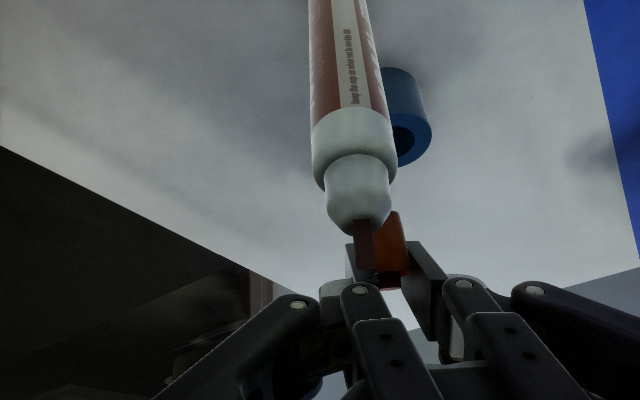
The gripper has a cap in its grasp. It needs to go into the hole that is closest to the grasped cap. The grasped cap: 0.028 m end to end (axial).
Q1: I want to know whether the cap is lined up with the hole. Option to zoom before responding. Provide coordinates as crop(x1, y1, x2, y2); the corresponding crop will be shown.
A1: crop(190, 110, 450, 370)
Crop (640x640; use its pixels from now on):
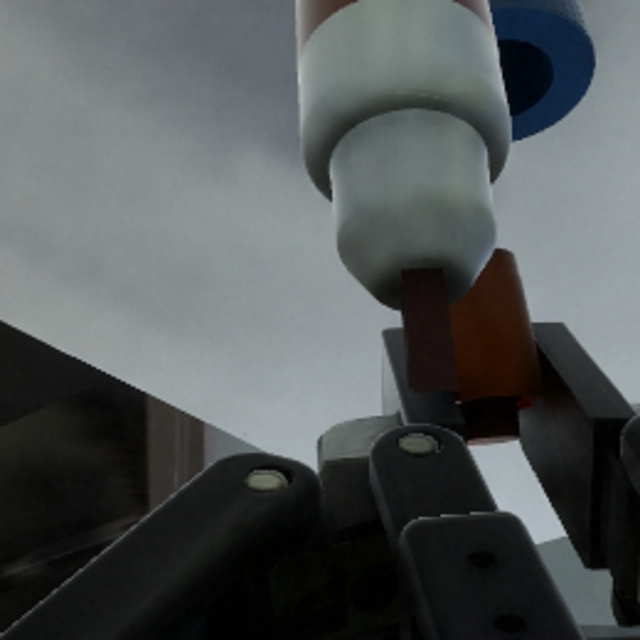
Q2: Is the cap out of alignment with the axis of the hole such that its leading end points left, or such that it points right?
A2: right
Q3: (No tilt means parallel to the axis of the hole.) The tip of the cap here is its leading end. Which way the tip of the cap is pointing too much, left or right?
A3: It points too much to the right.
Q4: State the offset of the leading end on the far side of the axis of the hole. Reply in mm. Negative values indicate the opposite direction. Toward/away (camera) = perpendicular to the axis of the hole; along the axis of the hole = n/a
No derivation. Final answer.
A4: 11
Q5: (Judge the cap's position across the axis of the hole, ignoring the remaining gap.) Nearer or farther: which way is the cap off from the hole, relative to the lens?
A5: Farther
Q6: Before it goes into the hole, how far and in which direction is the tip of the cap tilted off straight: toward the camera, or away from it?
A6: 17.4° toward the camera
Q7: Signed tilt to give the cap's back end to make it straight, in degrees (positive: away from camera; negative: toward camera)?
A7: -17.4°
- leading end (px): (468, 261)
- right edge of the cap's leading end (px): (516, 255)
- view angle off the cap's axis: 74.2 degrees
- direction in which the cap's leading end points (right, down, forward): [-0.07, -0.94, 0.32]
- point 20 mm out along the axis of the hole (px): (515, 177)
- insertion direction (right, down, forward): [-0.06, -0.80, 0.59]
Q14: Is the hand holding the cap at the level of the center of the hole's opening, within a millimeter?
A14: no
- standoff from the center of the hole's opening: 26 mm
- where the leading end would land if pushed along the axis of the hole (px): (447, 137)
